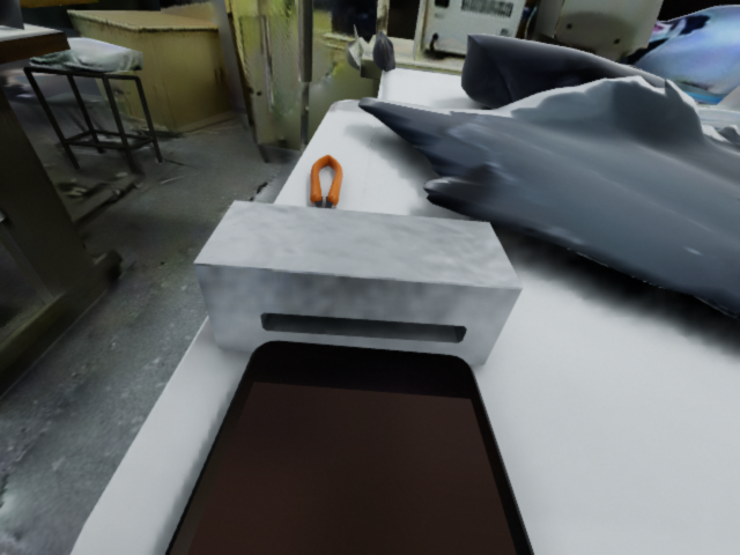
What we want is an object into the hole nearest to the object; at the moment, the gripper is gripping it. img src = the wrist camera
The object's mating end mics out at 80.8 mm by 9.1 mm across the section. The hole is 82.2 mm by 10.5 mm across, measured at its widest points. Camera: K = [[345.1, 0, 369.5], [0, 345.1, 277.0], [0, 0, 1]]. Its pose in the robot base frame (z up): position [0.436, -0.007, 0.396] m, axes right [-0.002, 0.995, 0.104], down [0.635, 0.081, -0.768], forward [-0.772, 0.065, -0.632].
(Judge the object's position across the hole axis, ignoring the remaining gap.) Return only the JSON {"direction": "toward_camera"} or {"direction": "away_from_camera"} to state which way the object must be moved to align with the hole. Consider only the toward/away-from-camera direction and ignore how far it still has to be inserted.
{"direction": "toward_camera"}
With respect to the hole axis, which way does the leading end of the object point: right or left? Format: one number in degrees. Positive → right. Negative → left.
+1
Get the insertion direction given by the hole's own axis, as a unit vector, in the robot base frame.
[-1.00, 0.00, 0.00]
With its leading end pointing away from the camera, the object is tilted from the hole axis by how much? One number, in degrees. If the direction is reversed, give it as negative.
+9
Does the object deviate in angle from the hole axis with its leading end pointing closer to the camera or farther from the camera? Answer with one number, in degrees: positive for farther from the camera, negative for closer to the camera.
+9
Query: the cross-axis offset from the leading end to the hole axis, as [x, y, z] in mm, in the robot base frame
[0.0, -0.2, 3.6]
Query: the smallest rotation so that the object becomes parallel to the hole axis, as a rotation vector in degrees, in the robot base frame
[0, 9, 1]
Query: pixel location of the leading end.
(364, 353)
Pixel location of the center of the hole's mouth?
(364, 328)
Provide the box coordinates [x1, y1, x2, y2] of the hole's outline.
[259, 312, 468, 343]
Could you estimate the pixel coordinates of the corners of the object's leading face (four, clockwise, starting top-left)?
(267, 336), (460, 352), (455, 369), (269, 354)
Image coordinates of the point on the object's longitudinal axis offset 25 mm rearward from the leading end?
(362, 407)
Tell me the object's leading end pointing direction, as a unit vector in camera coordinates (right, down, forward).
[0.01, -0.51, 0.86]
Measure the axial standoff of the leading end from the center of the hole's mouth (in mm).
10
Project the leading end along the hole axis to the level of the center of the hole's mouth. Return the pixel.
(364, 334)
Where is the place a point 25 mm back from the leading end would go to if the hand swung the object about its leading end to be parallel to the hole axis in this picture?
(363, 414)
